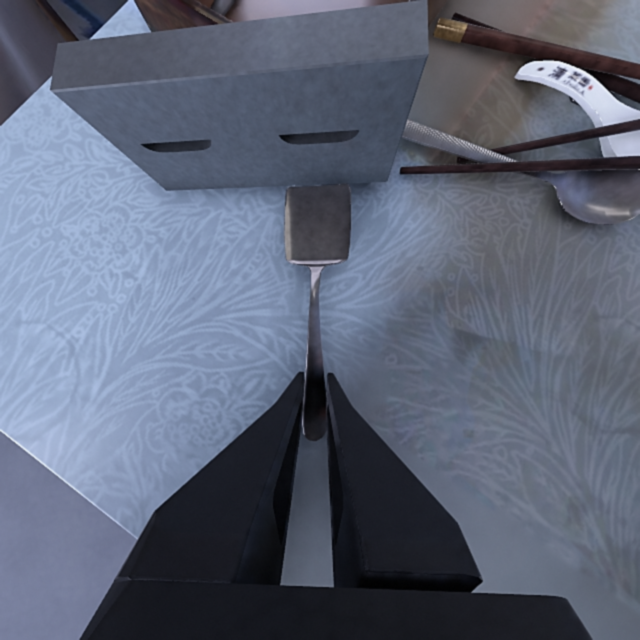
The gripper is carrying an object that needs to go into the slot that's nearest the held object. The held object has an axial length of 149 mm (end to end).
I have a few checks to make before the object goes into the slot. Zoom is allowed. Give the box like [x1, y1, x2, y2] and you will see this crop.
[120, 100, 500, 480]
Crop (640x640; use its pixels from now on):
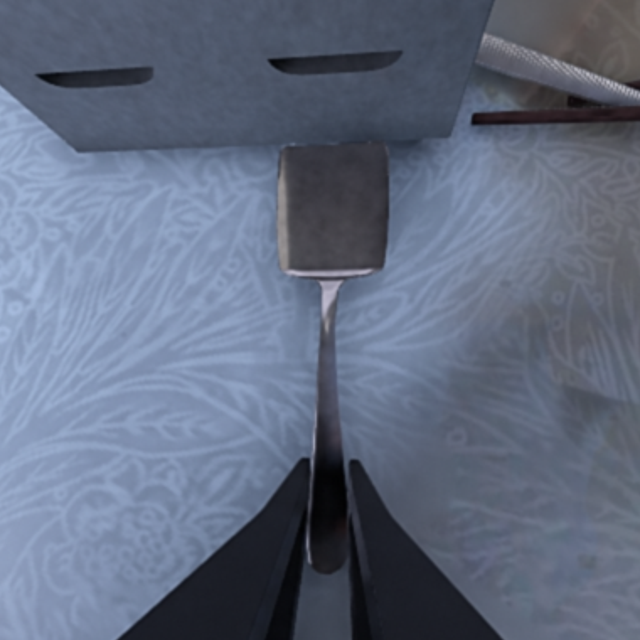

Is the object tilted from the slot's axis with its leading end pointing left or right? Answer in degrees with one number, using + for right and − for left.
-1.0

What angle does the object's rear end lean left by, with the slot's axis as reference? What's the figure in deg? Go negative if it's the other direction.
-1.0

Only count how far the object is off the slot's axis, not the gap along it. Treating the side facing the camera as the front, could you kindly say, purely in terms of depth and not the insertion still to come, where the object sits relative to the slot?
Behind it

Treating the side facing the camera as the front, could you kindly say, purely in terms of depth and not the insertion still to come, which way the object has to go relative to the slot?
Toward the front

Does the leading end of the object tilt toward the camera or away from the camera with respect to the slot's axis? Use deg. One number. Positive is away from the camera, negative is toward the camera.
+0.9

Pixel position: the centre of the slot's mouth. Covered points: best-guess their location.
[334, 64]

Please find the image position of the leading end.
[333, 144]

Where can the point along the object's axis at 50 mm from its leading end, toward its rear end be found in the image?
[331, 278]

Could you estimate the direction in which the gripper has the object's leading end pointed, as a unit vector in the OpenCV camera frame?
[0.01, -0.99, 0.10]

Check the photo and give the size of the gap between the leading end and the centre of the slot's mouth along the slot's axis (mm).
13.0 mm

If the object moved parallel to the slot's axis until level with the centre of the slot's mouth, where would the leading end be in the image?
[334, 110]
